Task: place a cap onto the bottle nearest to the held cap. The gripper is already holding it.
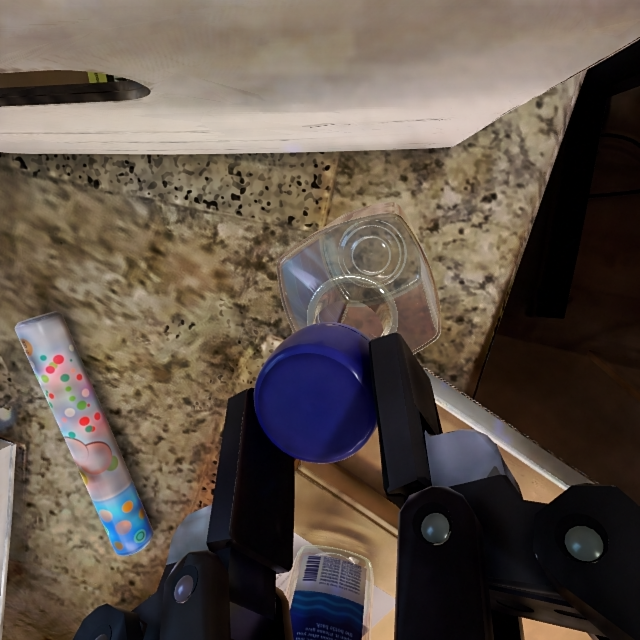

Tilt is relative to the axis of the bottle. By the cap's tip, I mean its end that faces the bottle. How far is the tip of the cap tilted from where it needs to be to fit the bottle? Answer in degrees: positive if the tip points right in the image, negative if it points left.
+6°
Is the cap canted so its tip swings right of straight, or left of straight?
Right
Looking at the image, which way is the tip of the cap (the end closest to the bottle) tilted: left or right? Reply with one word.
right
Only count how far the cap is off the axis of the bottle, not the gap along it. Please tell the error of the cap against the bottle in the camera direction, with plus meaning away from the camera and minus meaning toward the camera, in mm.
+3.9 mm
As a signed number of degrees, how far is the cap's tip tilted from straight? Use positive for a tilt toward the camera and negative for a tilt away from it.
-2°
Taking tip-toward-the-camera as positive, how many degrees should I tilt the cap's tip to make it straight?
2 degrees
